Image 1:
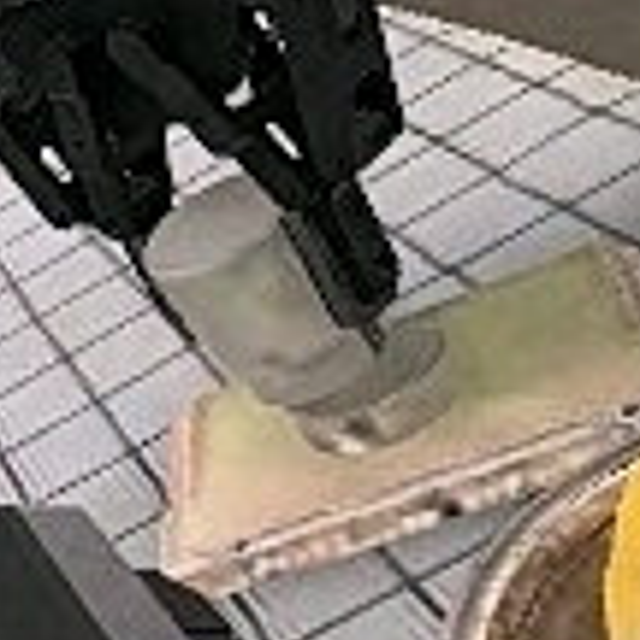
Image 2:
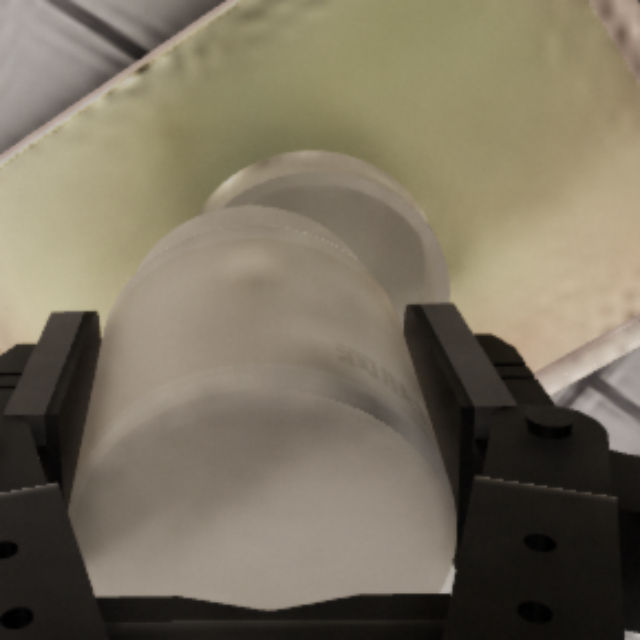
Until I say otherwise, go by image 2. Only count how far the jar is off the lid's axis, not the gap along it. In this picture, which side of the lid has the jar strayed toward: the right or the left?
It has strayed toward the left.
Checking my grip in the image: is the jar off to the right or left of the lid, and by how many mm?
Left, 11.3 mm
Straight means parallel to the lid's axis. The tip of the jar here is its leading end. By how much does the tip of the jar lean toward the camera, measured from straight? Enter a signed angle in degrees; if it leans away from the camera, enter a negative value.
5°
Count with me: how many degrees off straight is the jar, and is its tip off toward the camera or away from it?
5 degrees, toward the camera.
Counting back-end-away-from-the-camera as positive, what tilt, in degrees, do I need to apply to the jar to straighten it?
-5 degrees
